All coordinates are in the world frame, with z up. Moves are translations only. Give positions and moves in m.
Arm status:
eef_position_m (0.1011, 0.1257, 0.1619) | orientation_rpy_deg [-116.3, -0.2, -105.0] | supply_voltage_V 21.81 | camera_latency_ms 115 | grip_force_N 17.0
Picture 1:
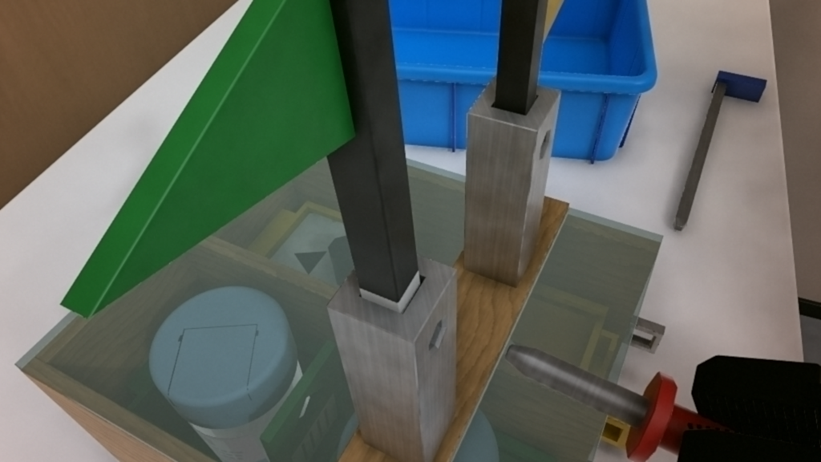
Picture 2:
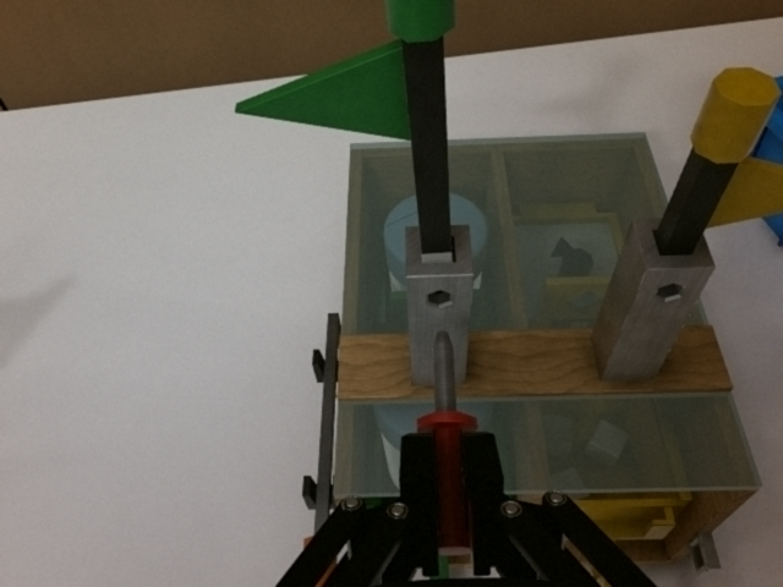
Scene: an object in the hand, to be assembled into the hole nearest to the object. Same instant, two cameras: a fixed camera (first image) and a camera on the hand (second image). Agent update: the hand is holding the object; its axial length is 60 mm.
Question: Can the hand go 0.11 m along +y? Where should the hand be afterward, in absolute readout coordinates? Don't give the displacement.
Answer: (0.1011, 0.2357, 0.1619)
